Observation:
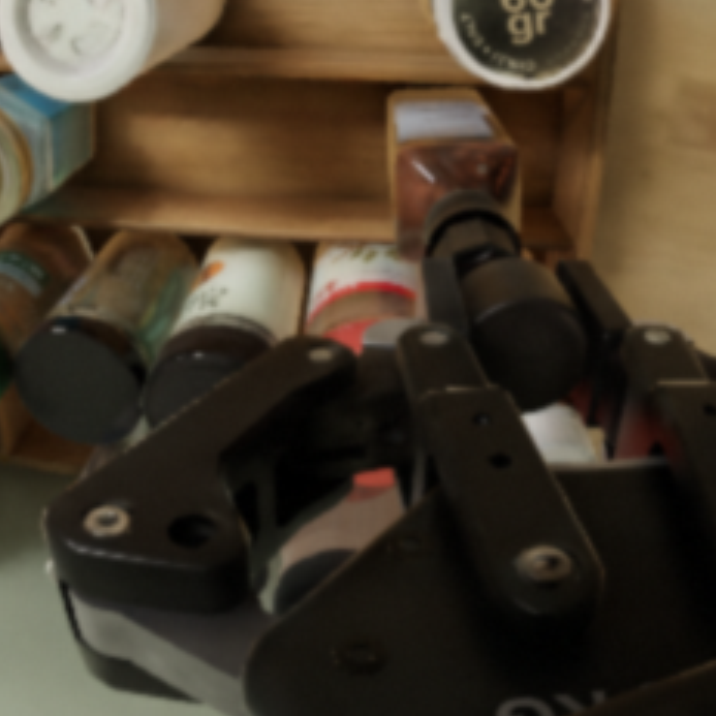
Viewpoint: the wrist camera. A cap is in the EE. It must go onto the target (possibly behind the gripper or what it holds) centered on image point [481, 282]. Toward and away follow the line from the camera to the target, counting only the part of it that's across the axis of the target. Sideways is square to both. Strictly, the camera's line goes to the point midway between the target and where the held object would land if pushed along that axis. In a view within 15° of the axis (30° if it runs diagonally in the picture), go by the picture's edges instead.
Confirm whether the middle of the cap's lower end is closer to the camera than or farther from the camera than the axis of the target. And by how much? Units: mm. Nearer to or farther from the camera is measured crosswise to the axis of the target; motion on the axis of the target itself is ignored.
Closer, 2.2 mm
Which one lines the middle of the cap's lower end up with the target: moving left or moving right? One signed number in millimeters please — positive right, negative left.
-3.5
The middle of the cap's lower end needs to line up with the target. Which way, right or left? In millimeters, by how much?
Left, 3.5 mm
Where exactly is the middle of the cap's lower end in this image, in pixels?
[507, 312]
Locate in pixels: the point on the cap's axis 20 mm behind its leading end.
[524, 360]
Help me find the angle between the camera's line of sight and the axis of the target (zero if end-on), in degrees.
27°
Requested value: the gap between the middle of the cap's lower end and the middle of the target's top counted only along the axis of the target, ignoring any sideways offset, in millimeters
21.4 mm
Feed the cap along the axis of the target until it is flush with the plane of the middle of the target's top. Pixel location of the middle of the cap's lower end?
[492, 270]
